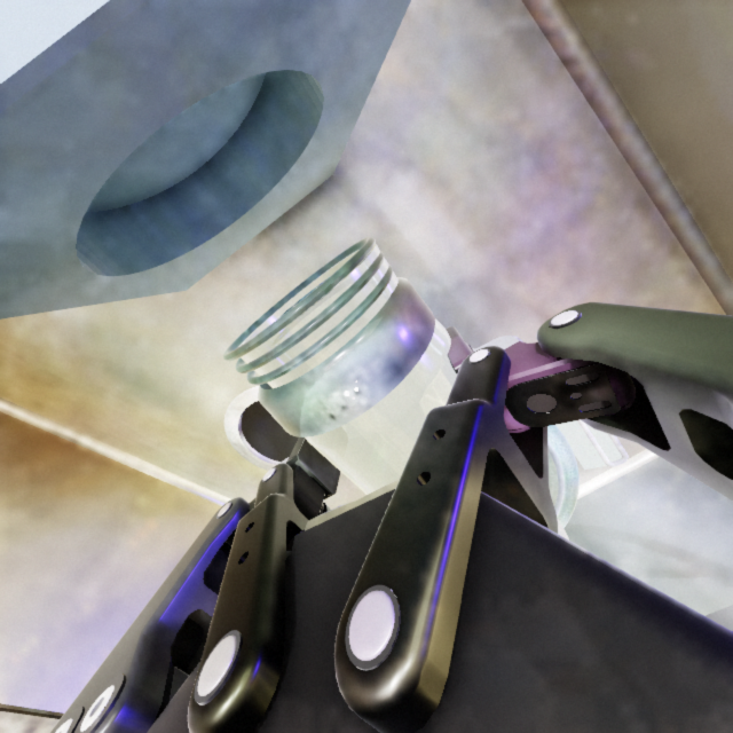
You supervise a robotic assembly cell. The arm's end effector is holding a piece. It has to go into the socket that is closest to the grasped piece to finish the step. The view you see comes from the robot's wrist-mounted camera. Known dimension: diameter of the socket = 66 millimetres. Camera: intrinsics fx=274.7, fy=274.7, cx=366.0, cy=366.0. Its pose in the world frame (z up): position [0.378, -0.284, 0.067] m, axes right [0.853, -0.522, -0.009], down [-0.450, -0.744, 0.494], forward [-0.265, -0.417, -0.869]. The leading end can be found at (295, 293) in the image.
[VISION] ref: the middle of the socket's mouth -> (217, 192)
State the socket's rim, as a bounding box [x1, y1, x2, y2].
[77, 70, 323, 276]
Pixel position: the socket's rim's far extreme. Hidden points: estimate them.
(238, 219)
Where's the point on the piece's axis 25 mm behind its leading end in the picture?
(340, 348)
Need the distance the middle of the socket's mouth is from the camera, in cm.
8.8 cm
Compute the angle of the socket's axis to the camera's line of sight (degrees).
74
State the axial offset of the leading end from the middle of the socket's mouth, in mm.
30
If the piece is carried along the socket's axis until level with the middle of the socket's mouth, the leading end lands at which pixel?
(226, 208)
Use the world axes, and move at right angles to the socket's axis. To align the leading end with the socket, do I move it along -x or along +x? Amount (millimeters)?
6 mm +x
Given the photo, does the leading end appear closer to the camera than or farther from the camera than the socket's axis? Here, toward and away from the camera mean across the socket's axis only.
Farther
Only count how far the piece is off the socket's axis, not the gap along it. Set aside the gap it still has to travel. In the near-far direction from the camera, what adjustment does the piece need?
Move it nearer the camera.
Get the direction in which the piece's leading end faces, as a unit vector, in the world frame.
[-0.06, 1.00, 0.01]
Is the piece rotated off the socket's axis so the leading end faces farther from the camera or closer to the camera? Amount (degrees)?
0 degrees
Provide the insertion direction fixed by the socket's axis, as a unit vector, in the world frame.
[-0.06, 1.00, 0.00]
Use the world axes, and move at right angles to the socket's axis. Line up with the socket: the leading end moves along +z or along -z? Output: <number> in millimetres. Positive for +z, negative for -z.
+13
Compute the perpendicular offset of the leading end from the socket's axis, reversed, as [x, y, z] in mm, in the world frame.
[5.6, 0.3, 12.9]
